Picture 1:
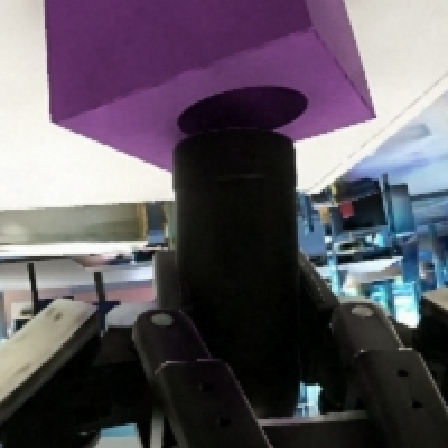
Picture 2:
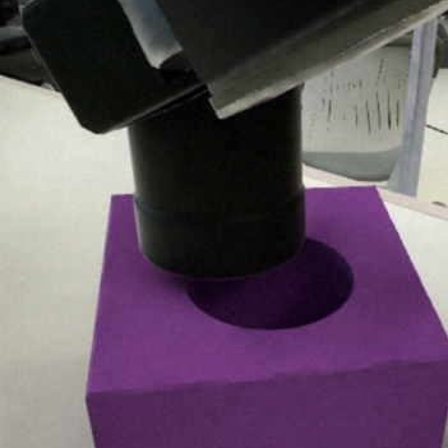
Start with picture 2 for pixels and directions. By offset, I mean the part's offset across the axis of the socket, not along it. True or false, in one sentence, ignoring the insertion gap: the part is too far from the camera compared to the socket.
True, it is too far from the camera.
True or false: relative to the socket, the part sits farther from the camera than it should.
True
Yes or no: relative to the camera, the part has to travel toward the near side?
Yes
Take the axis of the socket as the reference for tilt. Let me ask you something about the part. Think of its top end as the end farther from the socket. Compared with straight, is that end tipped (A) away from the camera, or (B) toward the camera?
A
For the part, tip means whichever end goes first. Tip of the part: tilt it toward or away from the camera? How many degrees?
Away, 7°
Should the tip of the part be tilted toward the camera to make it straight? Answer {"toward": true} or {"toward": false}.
{"toward": false}
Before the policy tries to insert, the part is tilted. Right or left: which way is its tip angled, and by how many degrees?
Right, 2 degrees
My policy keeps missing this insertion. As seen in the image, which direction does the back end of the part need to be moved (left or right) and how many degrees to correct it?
Right, 2 degrees
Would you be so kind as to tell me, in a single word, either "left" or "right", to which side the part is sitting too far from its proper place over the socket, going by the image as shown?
left
